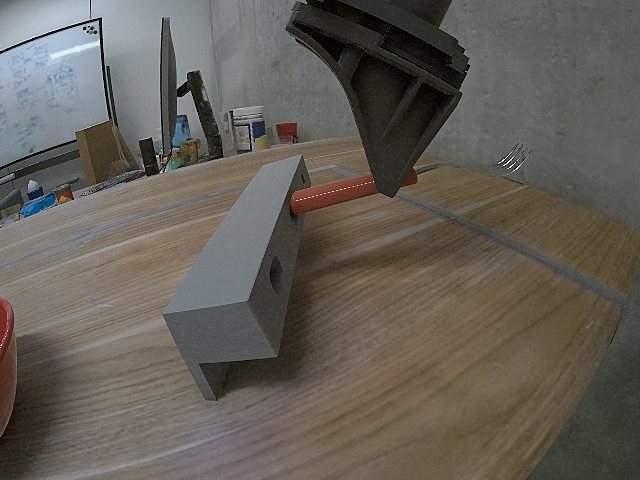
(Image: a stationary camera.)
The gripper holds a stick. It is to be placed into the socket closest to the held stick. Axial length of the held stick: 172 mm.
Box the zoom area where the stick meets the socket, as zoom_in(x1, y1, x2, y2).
zoom_in(270, 150, 400, 280)
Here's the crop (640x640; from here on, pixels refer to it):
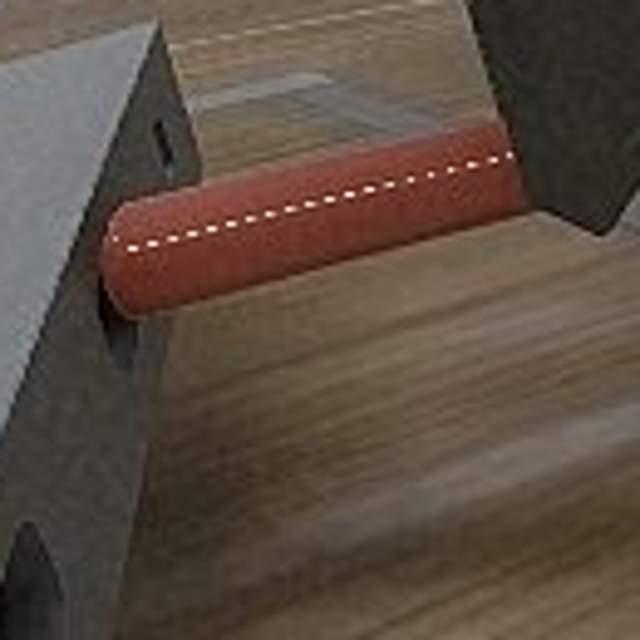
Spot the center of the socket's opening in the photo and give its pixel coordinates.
(117, 313)
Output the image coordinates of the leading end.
(110, 266)
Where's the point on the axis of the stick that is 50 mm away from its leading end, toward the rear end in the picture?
(459, 183)
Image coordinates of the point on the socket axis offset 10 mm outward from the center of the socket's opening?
(185, 296)
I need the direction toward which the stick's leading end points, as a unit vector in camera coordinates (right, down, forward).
[-0.96, 0.21, 0.17]
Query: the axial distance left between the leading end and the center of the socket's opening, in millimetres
0 mm
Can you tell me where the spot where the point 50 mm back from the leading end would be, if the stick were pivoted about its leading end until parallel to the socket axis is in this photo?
(459, 181)
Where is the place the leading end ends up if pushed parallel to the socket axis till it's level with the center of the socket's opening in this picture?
(107, 267)
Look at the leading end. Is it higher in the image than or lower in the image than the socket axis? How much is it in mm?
Higher, 7 mm
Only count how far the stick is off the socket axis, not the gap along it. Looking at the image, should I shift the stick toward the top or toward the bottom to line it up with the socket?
Shift it toward the bottom of the image.
